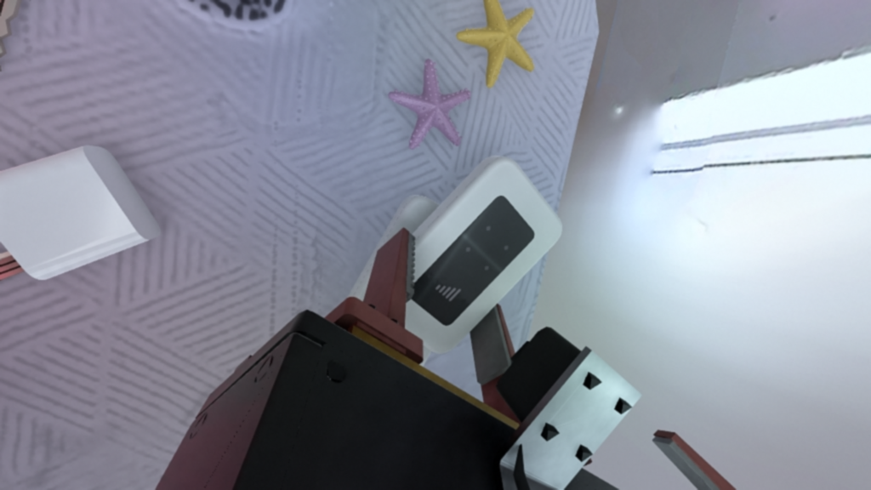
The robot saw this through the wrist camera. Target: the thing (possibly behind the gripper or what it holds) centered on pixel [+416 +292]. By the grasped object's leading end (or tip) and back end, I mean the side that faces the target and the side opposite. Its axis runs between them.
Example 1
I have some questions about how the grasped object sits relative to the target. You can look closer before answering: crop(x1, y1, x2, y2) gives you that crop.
crop(230, 0, 690, 460)
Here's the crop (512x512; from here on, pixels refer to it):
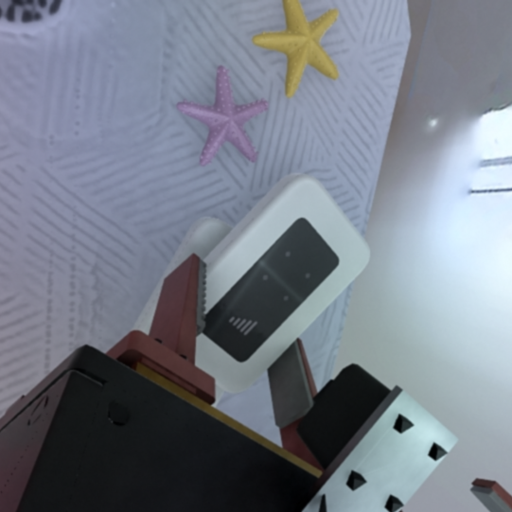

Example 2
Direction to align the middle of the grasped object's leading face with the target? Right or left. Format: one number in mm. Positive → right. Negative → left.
-22.0

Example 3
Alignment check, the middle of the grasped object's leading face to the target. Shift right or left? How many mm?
left, 22.0 mm

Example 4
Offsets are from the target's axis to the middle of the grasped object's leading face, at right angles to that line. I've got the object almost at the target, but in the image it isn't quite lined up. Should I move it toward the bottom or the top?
bottom

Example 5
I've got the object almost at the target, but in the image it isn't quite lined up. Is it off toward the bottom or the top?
top

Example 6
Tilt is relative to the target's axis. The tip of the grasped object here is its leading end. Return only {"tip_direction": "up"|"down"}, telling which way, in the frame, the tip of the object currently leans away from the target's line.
{"tip_direction": "up"}

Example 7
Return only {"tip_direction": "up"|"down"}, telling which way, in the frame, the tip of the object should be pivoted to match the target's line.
{"tip_direction": "down"}

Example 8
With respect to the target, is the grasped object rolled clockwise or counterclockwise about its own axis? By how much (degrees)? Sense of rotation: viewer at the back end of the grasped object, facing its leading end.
clockwise, 12 degrees

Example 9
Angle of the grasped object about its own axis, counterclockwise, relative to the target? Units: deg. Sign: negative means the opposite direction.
-12

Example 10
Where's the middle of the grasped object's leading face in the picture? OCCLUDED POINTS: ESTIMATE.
(259, 282)

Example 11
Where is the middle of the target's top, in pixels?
(207, 324)

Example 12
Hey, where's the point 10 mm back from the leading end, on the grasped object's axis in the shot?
(267, 289)

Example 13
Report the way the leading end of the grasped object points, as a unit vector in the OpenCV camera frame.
[-0.30, -0.30, 0.91]

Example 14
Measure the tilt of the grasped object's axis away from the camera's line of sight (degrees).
29 degrees

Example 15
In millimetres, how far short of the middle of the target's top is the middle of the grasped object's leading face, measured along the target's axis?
12.4 mm

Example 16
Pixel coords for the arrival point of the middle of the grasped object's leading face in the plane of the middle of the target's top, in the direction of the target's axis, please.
(248, 277)
